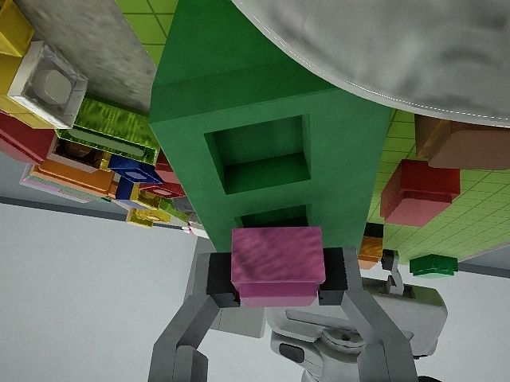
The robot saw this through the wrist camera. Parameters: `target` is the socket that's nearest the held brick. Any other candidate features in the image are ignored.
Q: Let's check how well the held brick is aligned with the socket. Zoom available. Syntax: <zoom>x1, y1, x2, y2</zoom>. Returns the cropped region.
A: <zoom>130, 120, 370, 360</zoom>
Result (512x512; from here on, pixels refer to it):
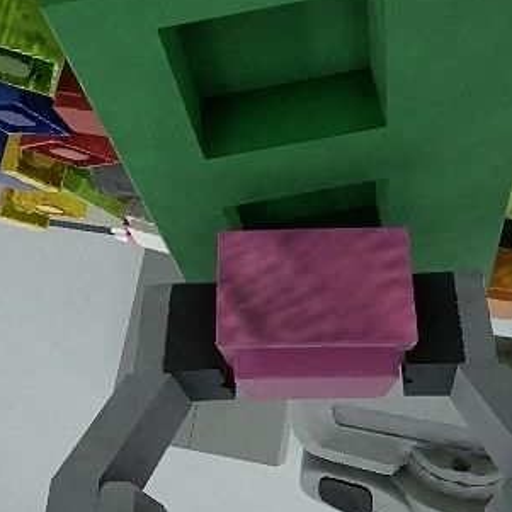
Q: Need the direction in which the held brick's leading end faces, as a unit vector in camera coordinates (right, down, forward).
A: [-0.01, -0.90, 0.43]
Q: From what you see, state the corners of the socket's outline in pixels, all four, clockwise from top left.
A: (222, 207), (388, 177), (389, 256), (249, 281)
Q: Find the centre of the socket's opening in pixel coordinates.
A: (312, 234)
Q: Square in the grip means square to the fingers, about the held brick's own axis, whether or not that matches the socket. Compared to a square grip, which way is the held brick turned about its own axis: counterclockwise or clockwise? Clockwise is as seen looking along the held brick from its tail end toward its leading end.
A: Clockwise
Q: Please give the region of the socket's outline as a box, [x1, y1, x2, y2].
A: [222, 177, 389, 281]
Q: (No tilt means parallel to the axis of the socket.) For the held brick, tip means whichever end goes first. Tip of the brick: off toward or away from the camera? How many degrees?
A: Toward, 10°
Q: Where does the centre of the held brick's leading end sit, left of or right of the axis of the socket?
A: Left
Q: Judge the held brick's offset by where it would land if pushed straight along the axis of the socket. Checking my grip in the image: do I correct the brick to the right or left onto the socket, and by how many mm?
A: Right, 1.0 mm
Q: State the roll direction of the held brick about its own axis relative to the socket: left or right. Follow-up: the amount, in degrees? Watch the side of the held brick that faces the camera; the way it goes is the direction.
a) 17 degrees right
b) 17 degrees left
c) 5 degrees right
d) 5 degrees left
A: c
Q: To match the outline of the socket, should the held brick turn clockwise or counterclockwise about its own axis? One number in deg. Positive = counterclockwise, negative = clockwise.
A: 5
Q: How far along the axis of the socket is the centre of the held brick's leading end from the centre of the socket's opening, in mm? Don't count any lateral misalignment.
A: 11.8 mm
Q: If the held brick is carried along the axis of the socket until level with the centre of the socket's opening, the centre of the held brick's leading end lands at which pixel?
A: (302, 203)
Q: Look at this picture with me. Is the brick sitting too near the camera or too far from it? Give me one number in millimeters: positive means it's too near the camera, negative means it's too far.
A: +12.5 mm
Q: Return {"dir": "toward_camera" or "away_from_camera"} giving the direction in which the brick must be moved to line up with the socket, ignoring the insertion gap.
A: {"dir": "away_from_camera"}
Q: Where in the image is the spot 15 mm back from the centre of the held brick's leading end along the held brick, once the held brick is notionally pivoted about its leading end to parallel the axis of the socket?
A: (324, 332)
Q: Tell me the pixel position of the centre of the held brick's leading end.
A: (311, 256)
